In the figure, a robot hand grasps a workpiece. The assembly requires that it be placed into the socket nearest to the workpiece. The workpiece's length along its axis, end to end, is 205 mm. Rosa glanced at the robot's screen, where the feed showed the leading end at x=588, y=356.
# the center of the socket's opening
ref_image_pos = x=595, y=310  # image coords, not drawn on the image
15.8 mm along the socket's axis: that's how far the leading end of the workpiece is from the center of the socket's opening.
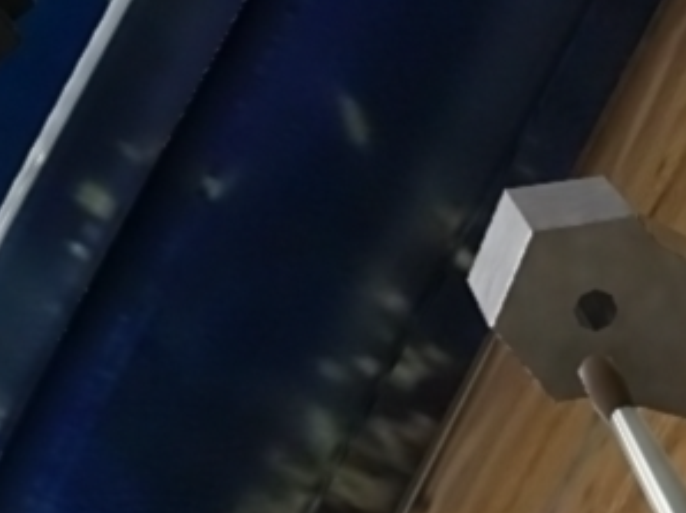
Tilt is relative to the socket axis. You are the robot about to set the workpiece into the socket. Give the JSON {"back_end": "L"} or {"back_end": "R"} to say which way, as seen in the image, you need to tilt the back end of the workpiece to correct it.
{"back_end": "L"}

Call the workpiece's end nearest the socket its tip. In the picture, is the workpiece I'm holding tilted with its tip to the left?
Yes

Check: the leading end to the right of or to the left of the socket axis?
Left

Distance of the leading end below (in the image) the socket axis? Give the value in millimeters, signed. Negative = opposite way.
2.4

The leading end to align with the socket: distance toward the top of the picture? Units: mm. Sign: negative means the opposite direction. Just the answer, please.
2.4

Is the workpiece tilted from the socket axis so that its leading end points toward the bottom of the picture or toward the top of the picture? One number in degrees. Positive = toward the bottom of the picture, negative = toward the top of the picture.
-14
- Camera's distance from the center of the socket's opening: 31.3 cm
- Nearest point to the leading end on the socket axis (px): x=614, y=338
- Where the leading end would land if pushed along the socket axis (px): x=570, y=326
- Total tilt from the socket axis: 15°
